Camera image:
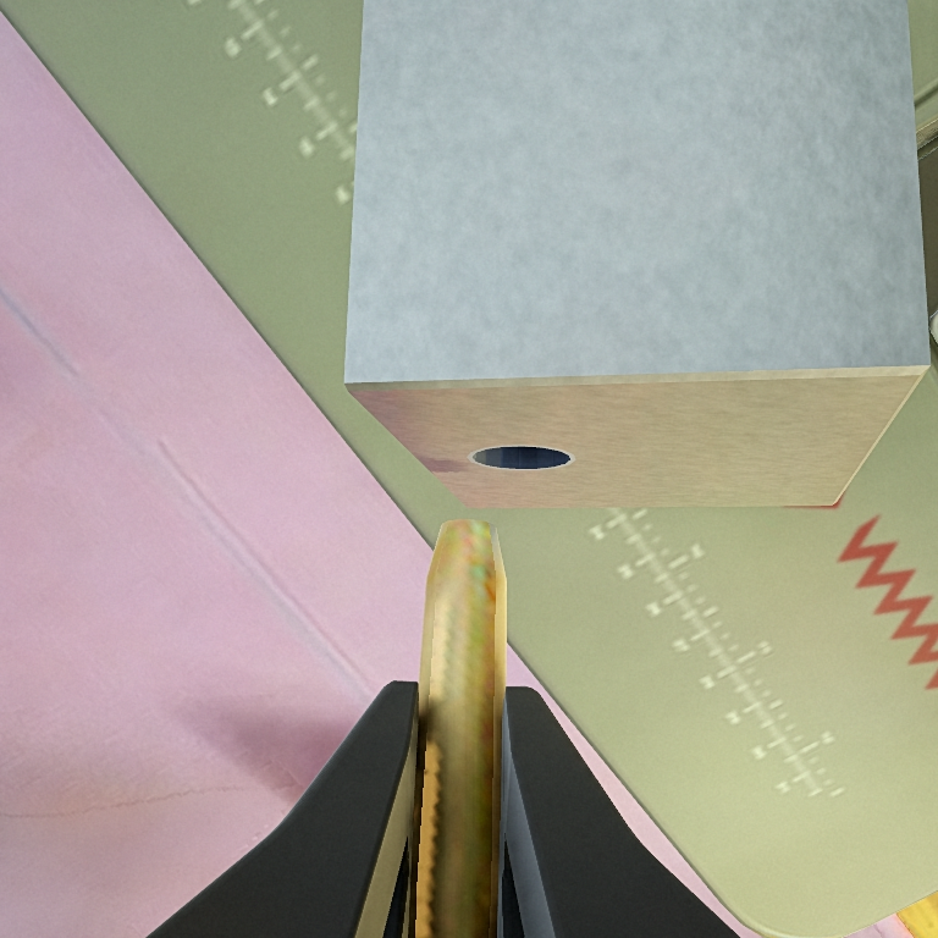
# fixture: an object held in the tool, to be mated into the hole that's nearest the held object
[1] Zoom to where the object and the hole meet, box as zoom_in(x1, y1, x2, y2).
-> zoom_in(250, 340, 810, 900)
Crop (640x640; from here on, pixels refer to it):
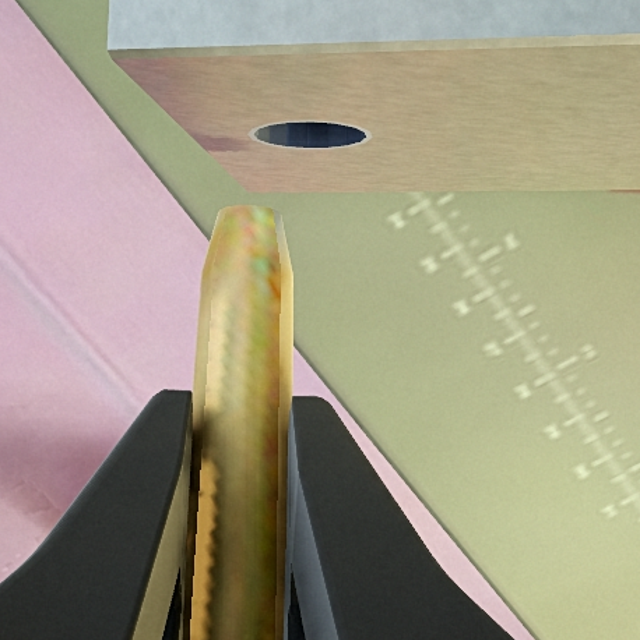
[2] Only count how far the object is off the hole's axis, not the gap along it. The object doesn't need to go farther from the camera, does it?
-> No, it doesn't.
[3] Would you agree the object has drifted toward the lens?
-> No
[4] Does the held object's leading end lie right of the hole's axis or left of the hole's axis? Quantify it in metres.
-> left, 0.005 m
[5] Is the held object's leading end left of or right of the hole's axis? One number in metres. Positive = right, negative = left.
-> -0.005
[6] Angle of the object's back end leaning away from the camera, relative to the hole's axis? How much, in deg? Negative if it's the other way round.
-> -6
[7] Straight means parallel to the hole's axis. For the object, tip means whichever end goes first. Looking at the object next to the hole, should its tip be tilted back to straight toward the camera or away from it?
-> Its tip should be tilted back toward the camera.
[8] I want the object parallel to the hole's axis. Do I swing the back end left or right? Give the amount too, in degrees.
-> right, 1°
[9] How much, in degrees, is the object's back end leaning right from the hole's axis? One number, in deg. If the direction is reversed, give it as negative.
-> -1
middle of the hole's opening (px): (310, 135)
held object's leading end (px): (250, 205)
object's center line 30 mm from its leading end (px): (236, 535)
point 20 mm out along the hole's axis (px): (306, 354)
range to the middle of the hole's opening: 11.9 cm
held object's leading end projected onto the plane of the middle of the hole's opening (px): (251, 145)
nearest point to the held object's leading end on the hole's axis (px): (309, 198)
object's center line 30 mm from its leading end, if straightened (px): (241, 534)
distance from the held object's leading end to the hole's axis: 0.007 m
